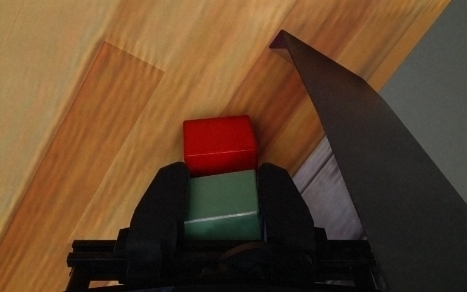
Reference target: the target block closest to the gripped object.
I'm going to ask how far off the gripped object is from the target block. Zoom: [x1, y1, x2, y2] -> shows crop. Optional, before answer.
[150, 100, 290, 240]
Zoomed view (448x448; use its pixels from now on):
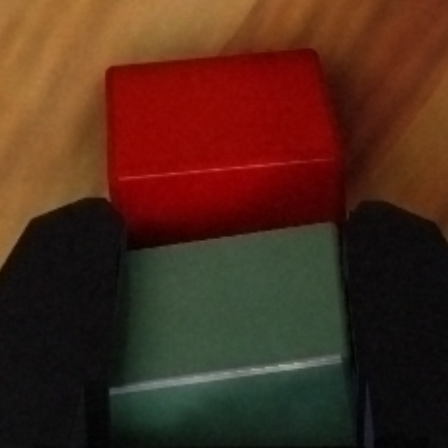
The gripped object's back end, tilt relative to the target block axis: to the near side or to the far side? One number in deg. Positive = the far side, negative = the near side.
-3
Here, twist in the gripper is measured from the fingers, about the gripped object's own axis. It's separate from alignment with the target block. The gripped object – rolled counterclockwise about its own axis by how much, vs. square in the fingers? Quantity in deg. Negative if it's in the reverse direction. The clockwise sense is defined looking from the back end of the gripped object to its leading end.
+9
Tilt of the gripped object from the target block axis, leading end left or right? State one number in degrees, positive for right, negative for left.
+4
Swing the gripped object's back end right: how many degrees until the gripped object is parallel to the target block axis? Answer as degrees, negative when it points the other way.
+4
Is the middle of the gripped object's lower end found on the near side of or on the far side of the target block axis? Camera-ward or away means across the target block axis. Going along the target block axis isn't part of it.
far side
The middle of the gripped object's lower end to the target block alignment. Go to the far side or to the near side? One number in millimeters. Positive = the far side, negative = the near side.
-4.0
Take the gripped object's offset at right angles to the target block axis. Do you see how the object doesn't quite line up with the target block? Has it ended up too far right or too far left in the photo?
It's ended up too far left.
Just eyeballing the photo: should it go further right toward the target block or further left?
It should go further right.
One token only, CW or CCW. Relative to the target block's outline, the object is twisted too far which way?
CCW
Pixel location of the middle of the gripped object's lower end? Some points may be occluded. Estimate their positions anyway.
(236, 333)
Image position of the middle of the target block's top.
(233, 259)
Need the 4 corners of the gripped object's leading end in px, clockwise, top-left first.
(98, 253), (335, 218), (367, 409), (144, 440)
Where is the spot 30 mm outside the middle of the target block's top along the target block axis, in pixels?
(254, 408)
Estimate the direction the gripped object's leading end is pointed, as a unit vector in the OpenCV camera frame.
[-0.02, -0.48, 0.88]
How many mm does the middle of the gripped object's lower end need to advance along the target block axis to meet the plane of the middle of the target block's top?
10.6 mm
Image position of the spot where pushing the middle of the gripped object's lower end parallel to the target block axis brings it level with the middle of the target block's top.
(230, 285)
